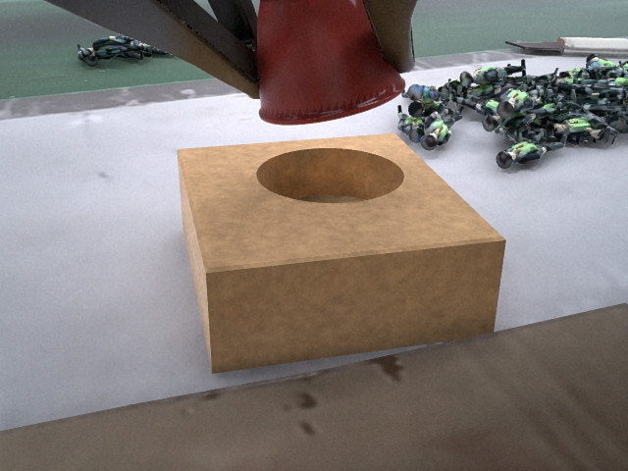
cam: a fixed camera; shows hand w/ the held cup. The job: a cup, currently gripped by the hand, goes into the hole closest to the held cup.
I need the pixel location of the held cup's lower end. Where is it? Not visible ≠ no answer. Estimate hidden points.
(332, 100)
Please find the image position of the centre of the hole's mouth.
(330, 173)
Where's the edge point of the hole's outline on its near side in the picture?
(329, 203)
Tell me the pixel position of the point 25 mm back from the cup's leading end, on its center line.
(311, 3)
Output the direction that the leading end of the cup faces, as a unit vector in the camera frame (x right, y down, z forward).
[0.21, 0.89, 0.39]
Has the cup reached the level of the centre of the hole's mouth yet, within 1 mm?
No
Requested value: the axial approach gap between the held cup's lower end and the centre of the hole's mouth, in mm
20 mm
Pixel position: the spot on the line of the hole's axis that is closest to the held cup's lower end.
(331, 100)
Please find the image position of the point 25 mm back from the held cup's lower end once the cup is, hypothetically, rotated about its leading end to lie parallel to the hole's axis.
(334, 1)
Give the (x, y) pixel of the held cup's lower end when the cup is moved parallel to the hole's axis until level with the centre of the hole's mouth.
(330, 173)
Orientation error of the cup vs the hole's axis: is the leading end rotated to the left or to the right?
Right
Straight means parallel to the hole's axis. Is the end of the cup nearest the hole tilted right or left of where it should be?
right
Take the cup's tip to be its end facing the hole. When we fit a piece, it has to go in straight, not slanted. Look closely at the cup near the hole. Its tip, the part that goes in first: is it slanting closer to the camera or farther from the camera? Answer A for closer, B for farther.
A
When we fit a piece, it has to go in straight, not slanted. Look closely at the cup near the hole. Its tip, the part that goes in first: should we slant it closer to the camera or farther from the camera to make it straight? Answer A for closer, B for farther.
B
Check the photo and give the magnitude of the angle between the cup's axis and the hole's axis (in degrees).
13°
